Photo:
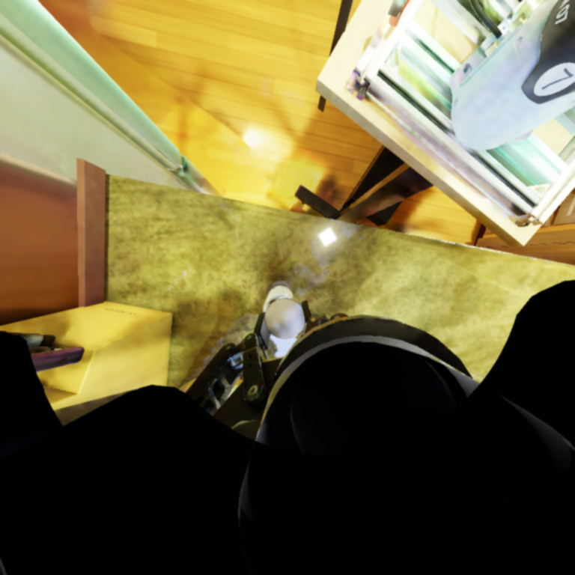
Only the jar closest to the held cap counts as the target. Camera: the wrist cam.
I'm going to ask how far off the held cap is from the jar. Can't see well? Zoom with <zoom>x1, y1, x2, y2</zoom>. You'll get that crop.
<zoom>230, 250, 330, 350</zoom>
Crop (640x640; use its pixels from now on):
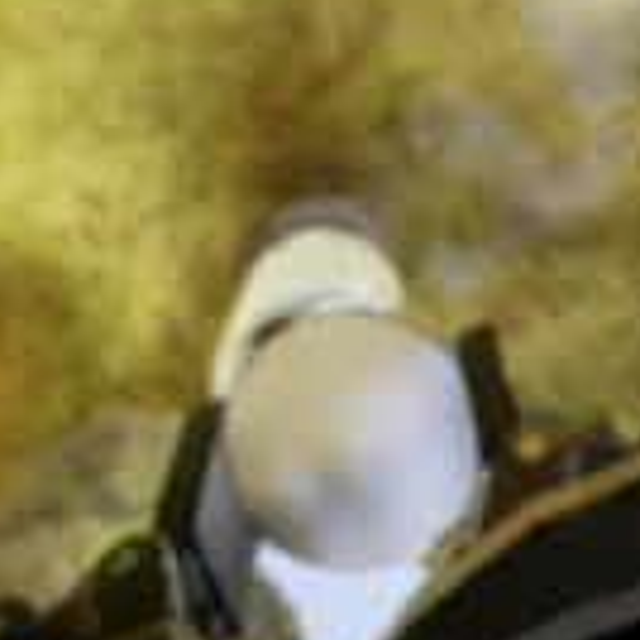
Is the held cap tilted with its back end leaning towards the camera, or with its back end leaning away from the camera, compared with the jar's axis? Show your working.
Leading end at (361, 426)
10 mm back along its center line: (352, 438)
If it were straight, that would be at (362, 446)
The difference has a component of 7.8 px towards the camera
At about 5.78 px/mm, that's 7.8 / 5.78 = 1.3 mm
Its back end leans asin(1.3 / 10) = 7° that way, so its leading end points away from the camera
Answer: towards
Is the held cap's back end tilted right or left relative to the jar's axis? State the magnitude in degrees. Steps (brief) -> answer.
Leading end at (361, 426)
10 mm back along its center line: (352, 438)
If it were straight, that would be at (362, 446)
The difference has a component of 9.9 px left
At about 5.99 px/mm, that's 9.9 / 5.99 = 1.7 mm
Its back end leans asin(1.7 / 10) = 10° that way, so its leading end points right
Answer: left, 10 degrees
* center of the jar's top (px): (313, 403)
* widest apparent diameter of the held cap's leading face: 254 px
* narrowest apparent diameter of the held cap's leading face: 251 px
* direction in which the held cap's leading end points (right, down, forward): [0.14, -0.02, 0.99]
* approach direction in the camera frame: [-0.03, -0.16, 0.99]
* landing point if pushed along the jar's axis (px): (359, 403)
